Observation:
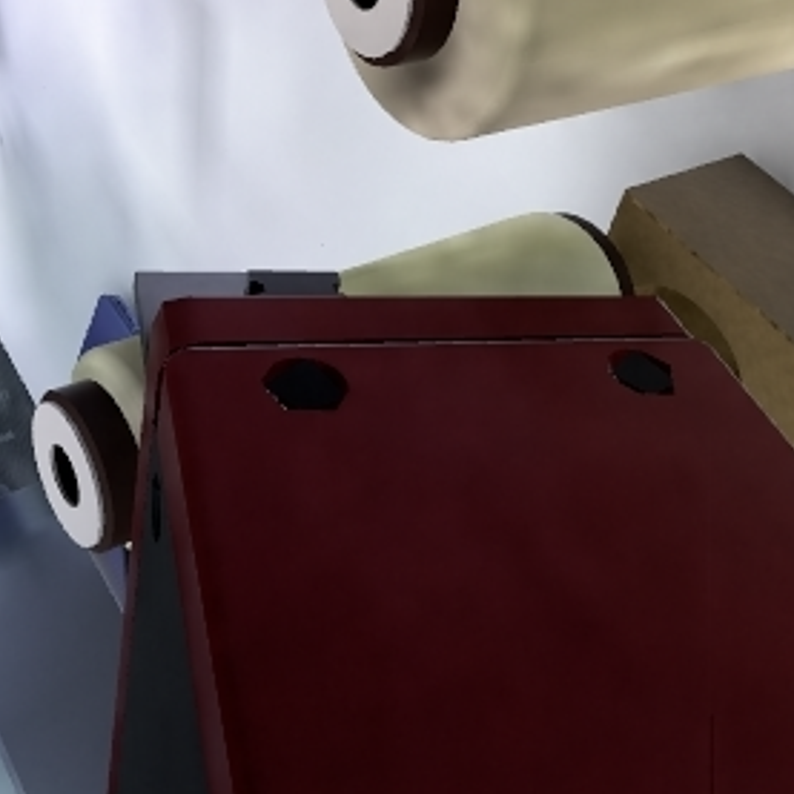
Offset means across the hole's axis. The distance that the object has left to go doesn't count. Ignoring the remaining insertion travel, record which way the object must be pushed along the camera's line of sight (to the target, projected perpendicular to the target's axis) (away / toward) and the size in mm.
Toward, 3 mm
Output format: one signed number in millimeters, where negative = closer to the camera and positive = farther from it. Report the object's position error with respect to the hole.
3
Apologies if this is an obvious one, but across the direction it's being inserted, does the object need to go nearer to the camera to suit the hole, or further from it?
nearer
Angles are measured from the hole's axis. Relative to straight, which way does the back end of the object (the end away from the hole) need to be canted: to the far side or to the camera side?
Far side
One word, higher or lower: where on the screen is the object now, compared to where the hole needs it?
higher
